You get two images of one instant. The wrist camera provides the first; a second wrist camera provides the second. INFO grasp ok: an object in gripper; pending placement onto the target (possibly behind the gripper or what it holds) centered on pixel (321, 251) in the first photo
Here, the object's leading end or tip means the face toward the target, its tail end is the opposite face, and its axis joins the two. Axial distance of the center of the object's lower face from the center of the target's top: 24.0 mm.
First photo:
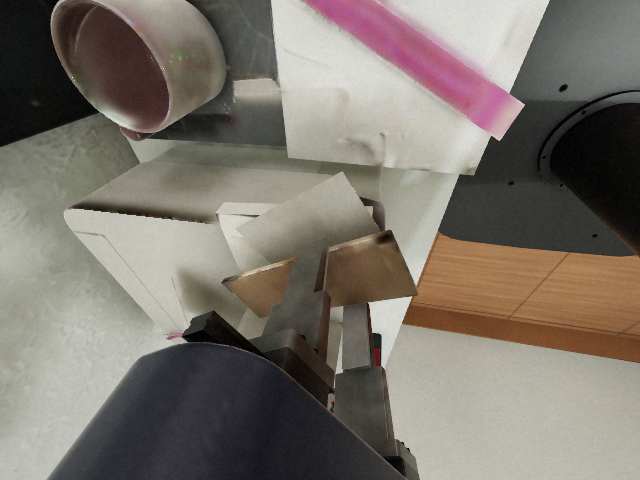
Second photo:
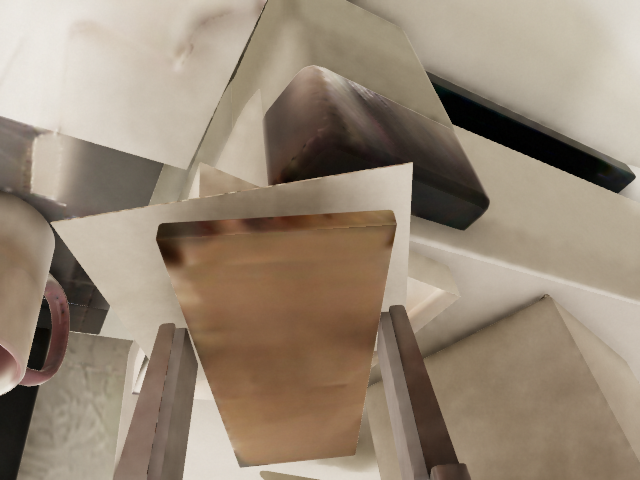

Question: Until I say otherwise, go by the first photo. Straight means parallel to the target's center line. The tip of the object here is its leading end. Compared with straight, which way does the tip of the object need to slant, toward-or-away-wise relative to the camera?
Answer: Toward the camera

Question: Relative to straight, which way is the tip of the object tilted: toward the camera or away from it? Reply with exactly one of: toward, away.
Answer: away

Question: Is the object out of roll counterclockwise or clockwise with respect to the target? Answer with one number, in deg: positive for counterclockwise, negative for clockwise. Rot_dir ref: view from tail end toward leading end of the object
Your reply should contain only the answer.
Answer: -5

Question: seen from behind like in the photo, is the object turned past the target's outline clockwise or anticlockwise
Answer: clockwise

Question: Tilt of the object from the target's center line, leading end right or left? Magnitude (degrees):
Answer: right, 1°

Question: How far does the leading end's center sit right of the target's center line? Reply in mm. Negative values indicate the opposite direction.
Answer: -1.3

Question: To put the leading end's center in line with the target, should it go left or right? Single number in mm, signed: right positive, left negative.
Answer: 1.3

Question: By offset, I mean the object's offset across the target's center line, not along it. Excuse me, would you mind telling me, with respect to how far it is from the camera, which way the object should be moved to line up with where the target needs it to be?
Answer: Nearer the camera

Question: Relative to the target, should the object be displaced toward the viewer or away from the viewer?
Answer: Toward the viewer

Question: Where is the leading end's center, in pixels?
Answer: [310, 282]

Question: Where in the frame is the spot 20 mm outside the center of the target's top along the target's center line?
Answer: [316, 271]

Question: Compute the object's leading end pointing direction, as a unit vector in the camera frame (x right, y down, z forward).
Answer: [0.20, -0.61, 0.76]

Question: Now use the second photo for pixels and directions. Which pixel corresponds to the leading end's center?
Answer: [292, 368]

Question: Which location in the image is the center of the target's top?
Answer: [265, 297]

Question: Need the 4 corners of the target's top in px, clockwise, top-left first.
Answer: [48, 222], [413, 162], [404, 345], [167, 386]

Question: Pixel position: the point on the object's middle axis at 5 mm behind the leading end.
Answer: [292, 382]

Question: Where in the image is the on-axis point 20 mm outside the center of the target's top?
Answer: [269, 348]

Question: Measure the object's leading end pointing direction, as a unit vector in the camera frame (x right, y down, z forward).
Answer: [-0.07, -0.73, 0.68]

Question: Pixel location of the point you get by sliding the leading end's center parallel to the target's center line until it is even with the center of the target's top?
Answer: [285, 307]

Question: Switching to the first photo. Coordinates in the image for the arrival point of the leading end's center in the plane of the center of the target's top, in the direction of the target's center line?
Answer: [317, 259]
